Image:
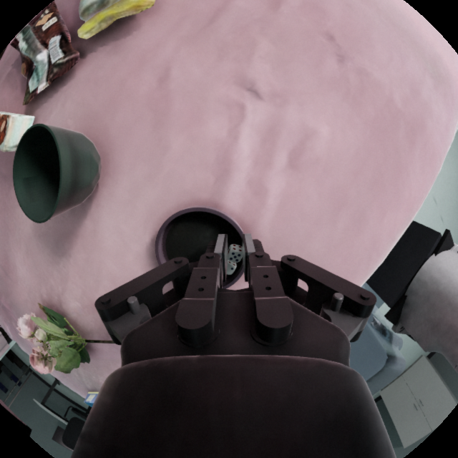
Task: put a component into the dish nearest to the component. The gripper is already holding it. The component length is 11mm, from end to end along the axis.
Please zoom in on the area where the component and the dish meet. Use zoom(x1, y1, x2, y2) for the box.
zoom(110, 130, 360, 380)
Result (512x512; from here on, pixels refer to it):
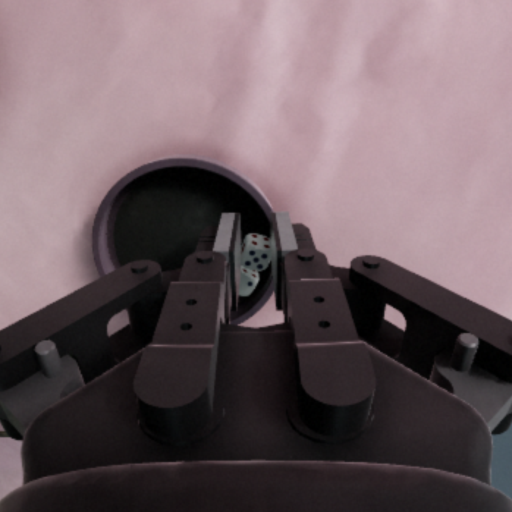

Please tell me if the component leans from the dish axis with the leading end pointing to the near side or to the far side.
Near side

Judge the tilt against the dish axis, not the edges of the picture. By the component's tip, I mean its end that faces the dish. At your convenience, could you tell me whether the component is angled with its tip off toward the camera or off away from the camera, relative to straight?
Toward

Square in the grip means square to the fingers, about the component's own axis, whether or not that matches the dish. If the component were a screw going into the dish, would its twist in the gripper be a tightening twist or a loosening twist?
It would be a tightening twist of 20 degrees.

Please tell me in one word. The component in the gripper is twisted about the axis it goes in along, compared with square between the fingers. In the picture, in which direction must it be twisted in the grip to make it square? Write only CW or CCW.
CCW

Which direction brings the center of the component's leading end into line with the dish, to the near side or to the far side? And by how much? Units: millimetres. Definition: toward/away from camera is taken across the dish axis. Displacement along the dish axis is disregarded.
Far side, 12.2 mm

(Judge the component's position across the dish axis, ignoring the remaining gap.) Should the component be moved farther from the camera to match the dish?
Yes
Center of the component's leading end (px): (255, 244)
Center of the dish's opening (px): (184, 255)
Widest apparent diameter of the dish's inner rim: 179 px
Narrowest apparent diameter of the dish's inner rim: 159 px
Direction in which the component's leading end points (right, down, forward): [0.02, -0.45, 0.89]
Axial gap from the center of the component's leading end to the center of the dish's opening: 3.6 mm
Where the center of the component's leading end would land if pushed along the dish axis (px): (255, 241)
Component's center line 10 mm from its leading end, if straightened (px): (256, 255)
